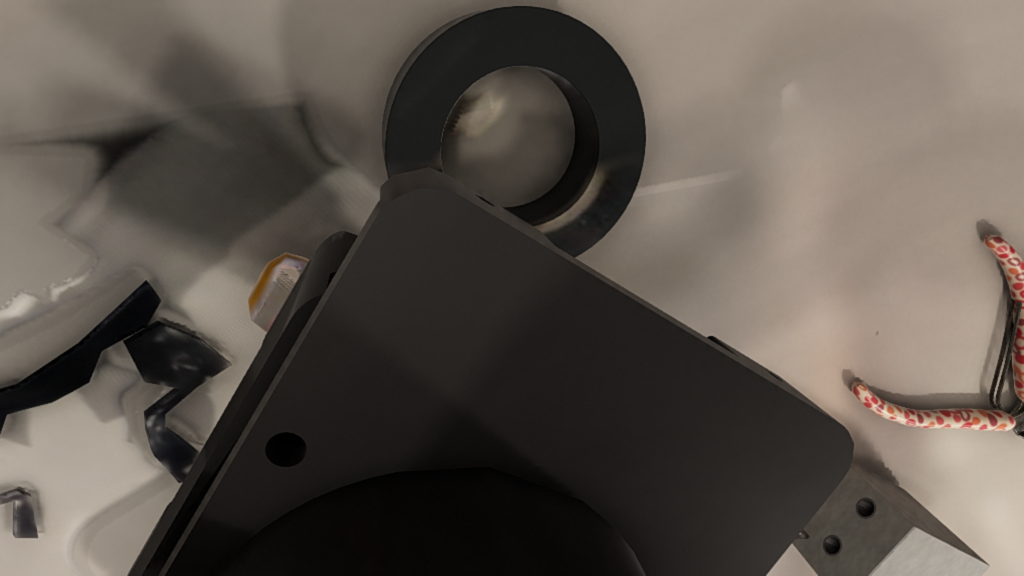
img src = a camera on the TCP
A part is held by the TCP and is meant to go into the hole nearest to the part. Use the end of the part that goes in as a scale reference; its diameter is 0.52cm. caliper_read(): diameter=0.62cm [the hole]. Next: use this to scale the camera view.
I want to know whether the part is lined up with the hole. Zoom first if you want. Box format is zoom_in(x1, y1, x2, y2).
zoom_in(770, 476, 870, 576)
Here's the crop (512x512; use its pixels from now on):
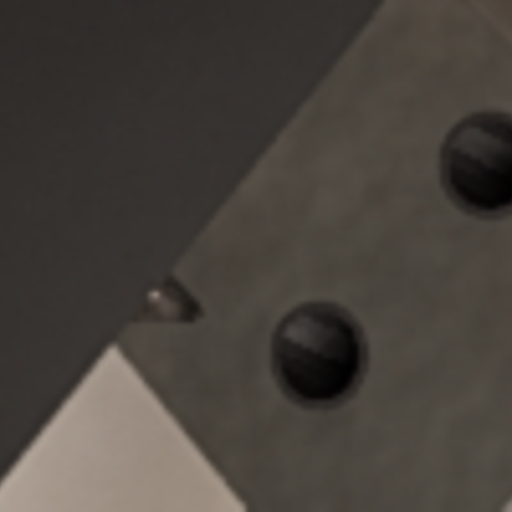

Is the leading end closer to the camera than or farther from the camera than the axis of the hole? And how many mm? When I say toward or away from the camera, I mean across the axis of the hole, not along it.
0.1 mm farther

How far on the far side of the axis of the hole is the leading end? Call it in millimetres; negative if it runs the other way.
0.1

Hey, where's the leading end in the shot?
(195, 311)

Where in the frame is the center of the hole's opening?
(318, 355)

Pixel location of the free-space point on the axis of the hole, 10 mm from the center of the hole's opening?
(227, 313)

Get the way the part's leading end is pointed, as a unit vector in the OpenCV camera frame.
[0.81, 0.44, 0.38]

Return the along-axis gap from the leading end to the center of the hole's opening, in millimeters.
12.9

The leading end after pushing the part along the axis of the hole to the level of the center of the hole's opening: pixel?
(313, 366)
